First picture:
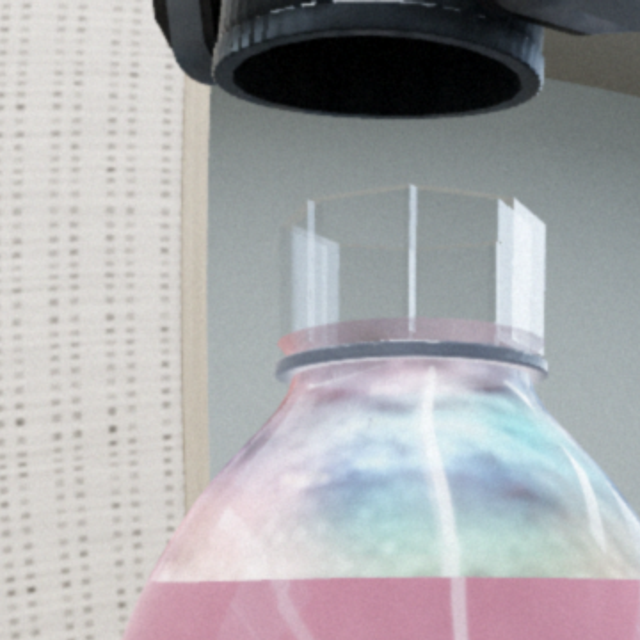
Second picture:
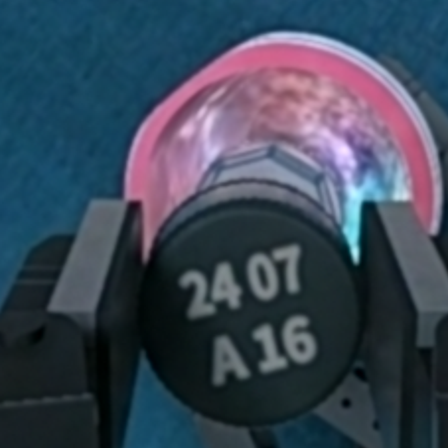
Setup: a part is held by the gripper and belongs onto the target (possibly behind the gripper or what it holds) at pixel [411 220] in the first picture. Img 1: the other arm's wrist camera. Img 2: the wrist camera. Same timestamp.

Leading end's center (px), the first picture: (377, 79)
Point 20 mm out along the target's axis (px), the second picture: (247, 249)
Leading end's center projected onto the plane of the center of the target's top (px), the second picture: (258, 265)

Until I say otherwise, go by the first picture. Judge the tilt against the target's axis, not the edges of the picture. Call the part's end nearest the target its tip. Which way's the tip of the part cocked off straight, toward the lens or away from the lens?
Away

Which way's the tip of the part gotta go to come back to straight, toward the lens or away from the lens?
Toward
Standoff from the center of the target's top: 0.0154 m
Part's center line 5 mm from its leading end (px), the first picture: (380, 39)
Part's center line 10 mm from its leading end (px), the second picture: (251, 299)

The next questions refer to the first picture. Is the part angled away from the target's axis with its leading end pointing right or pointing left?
Left

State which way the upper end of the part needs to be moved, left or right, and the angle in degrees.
Left, 3 degrees

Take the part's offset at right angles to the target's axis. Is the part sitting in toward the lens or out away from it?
in
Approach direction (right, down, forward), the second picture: [0.08, 0.06, 1.00]
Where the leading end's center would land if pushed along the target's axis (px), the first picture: (374, 209)
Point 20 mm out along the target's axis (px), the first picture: (414, 60)
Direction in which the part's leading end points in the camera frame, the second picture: [-0.02, 0.01, 1.00]

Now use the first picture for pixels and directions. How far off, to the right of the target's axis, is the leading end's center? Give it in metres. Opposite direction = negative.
-0.0036
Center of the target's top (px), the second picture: (258, 230)
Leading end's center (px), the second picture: (250, 282)
